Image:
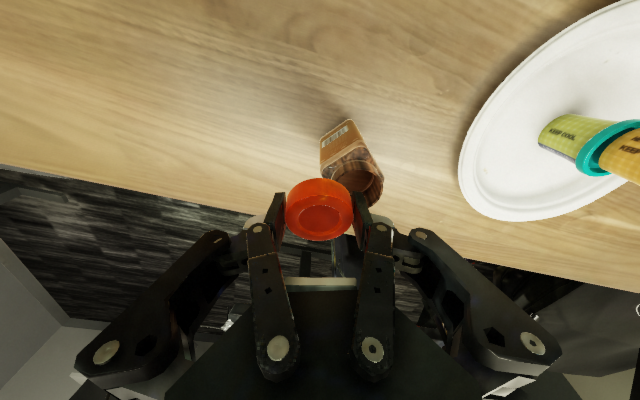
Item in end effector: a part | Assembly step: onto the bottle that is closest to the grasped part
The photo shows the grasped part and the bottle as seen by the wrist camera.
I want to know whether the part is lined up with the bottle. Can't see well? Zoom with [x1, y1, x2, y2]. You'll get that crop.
[180, 30, 420, 270]
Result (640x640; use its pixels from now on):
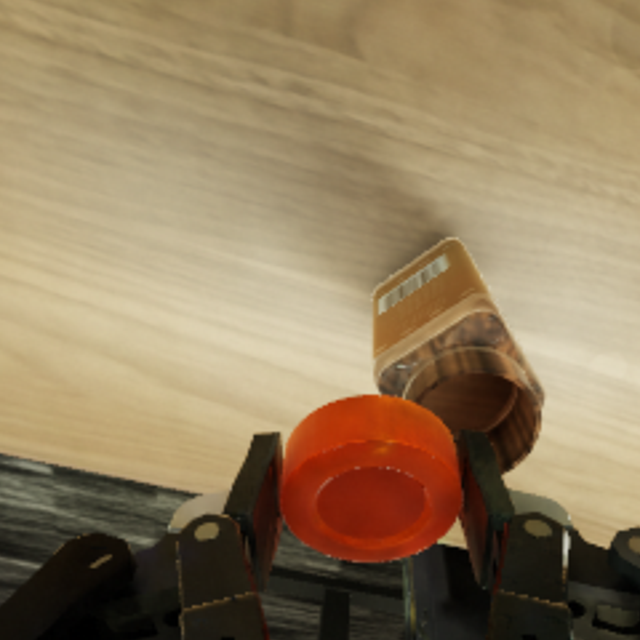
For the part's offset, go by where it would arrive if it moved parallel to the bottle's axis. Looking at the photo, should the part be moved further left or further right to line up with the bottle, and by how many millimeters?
Further right, 27.9 mm
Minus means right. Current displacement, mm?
27.9 mm
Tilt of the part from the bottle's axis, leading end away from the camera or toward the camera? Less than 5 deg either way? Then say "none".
toward
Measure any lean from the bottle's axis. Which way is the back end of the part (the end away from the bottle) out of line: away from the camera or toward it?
Away from the camera
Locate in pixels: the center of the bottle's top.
(472, 430)
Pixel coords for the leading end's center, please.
(370, 462)
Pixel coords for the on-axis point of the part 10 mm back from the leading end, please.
(371, 490)
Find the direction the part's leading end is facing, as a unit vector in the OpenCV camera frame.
[-0.03, -0.68, 0.73]
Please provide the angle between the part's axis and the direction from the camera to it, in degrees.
44
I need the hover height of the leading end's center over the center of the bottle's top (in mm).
10.4
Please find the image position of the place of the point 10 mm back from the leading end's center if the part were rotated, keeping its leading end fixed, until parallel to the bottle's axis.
(369, 486)
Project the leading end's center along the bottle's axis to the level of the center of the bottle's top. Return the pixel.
(370, 440)
